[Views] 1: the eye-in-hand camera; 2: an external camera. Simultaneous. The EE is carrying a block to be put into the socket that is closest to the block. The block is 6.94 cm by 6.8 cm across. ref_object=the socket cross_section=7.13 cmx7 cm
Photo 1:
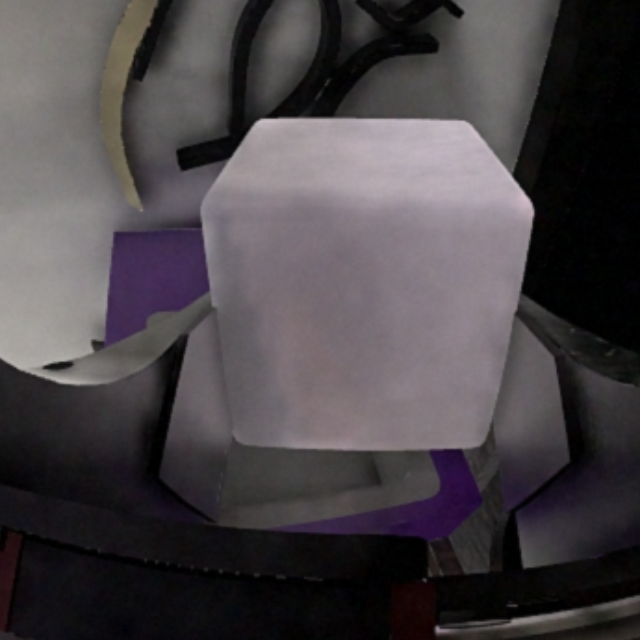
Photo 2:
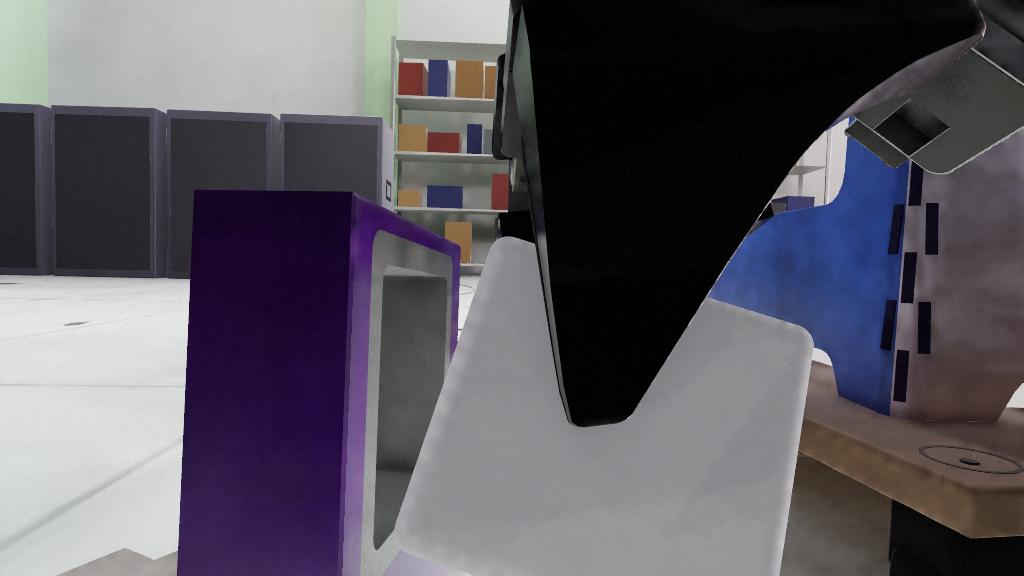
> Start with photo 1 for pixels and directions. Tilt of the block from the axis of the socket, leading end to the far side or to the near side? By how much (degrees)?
12.5 degrees to the near side

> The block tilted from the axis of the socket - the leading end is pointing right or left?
Right

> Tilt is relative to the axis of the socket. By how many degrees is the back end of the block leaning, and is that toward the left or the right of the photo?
10.5°, toward the left.

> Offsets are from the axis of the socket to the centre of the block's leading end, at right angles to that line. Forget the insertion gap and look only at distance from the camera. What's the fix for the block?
Move it toward the camera.

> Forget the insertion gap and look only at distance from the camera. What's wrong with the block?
Too far from the camera.

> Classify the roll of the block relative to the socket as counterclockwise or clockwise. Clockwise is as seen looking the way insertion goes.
Clockwise
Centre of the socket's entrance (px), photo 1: [280, 401]
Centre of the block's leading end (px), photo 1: [359, 375]
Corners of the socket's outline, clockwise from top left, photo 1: [167, 327], [356, 314], [414, 478], [180, 511]
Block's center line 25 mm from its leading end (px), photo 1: [362, 310]
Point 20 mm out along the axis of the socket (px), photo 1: [285, 367]
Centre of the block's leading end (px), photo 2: [451, 393]
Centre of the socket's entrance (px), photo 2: [417, 388]
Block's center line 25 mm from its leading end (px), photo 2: [544, 423]
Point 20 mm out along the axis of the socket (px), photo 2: [483, 391]
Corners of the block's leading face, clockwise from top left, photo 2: [494, 231], [487, 309], [419, 514], [387, 542]
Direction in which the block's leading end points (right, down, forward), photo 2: [-0.95, -0.30, 0.03]
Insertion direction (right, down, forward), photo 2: [-0.99, -0.03, 0.11]
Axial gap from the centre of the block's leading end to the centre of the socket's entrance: 15.2 mm
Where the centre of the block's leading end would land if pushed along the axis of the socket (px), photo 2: [393, 390]
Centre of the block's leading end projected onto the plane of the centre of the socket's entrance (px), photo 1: [351, 400]

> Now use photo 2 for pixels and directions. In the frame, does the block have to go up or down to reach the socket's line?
It has to go up in the frame.
